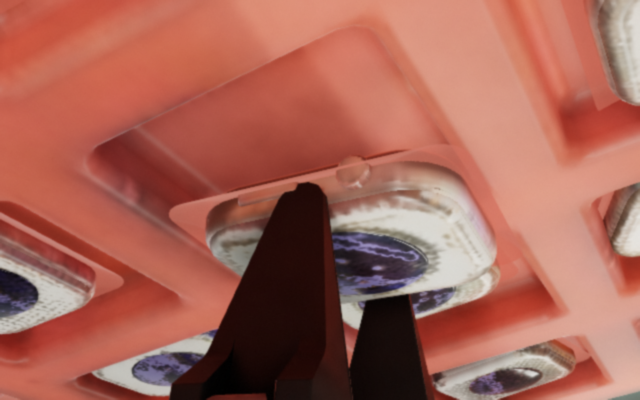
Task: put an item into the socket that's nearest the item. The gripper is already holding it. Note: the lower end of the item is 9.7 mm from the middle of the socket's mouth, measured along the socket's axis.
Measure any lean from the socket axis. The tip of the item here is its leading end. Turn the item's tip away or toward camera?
away
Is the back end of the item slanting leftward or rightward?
It slants leftward.
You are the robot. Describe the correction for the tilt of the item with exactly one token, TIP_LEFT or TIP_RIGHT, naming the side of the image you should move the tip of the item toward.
TIP_LEFT
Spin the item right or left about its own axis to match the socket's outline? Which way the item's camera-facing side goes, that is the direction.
Left
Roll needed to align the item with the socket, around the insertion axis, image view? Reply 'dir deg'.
ccw 3
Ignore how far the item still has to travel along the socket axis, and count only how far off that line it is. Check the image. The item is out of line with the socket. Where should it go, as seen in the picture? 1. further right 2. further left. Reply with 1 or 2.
2
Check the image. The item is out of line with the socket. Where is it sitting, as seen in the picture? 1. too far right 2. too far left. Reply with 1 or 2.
1
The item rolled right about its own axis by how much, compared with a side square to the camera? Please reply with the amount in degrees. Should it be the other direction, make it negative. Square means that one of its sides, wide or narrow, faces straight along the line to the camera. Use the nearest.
-23
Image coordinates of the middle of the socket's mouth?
[297, 179]
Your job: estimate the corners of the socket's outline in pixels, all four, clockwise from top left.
[66, 159], [370, 13], [492, 195], [253, 281]
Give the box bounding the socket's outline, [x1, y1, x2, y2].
[66, 13, 492, 281]
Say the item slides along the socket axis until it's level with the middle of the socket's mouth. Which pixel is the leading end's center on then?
[346, 172]
